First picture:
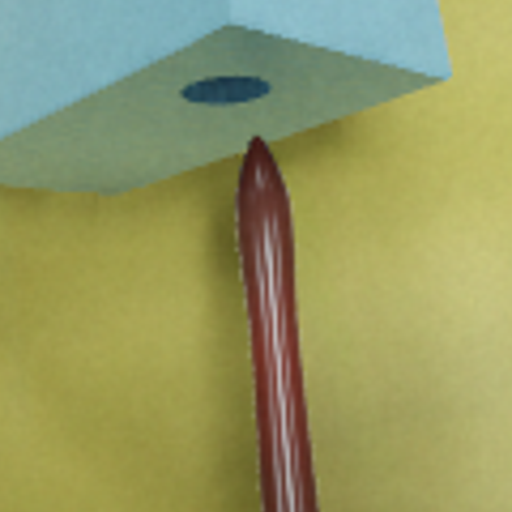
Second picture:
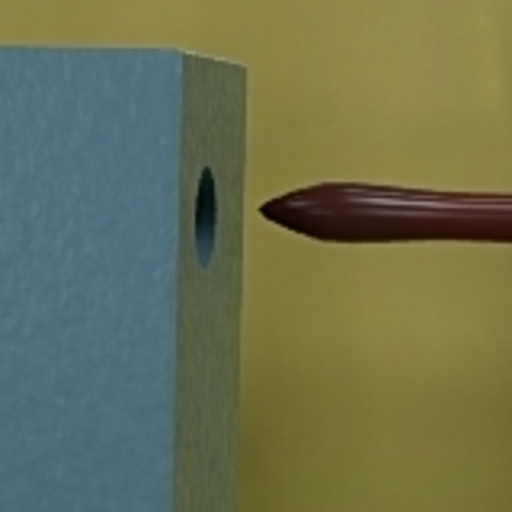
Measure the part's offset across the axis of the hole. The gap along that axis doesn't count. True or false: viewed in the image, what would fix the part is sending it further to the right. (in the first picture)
False

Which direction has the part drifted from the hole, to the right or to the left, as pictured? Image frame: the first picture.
It has drifted to the right.

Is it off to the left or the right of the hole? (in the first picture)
right

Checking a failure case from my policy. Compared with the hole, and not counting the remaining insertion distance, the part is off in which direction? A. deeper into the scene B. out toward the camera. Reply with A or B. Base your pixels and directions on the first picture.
A
